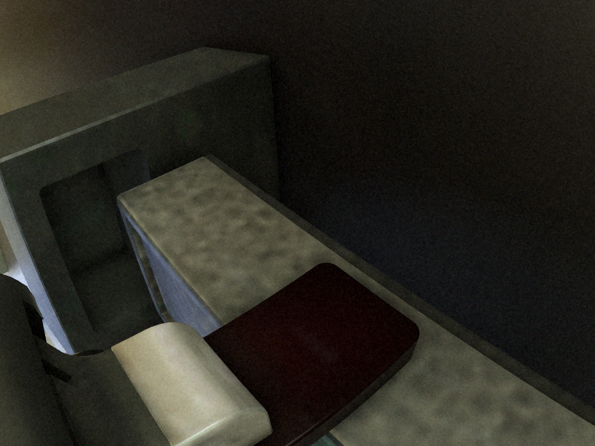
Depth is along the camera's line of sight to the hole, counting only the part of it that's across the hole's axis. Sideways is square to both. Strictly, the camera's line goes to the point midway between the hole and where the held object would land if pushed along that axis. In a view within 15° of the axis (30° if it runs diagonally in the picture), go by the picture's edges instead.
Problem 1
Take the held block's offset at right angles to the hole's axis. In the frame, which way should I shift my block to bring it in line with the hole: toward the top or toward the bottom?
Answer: bottom
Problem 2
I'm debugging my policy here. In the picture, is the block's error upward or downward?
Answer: Upward
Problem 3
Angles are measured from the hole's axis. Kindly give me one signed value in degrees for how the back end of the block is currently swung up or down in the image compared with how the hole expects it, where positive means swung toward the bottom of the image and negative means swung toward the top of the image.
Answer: +10°
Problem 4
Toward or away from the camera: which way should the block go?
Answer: Toward the camera
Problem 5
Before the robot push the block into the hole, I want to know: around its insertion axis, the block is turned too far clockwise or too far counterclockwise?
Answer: Too far counterclockwise
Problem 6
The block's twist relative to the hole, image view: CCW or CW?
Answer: CCW
